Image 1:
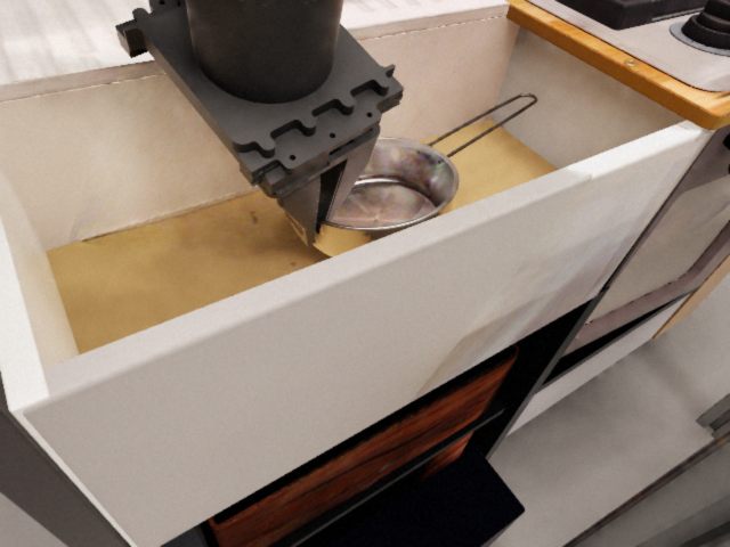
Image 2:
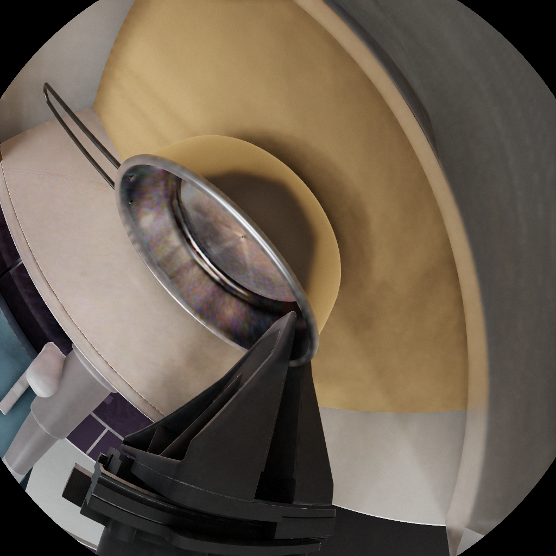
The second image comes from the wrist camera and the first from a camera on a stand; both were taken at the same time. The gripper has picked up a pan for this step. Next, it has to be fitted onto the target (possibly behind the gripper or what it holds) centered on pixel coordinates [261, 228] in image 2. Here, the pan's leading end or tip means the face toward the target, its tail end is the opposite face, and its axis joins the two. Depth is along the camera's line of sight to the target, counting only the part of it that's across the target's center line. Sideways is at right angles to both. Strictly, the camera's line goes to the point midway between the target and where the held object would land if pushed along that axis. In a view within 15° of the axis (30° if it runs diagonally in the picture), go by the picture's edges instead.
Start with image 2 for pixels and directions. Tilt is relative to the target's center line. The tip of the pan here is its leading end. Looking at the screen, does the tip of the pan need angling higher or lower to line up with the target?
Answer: Lower
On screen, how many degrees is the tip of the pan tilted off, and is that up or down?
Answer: 4°, up
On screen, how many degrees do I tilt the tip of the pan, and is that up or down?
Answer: 4°, down
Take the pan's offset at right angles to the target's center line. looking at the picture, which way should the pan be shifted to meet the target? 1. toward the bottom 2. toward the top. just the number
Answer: 1
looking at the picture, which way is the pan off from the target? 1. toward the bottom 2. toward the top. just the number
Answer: 2
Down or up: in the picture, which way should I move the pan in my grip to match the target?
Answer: down
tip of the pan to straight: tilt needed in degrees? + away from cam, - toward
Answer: +9°
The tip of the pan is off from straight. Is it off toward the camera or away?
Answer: toward
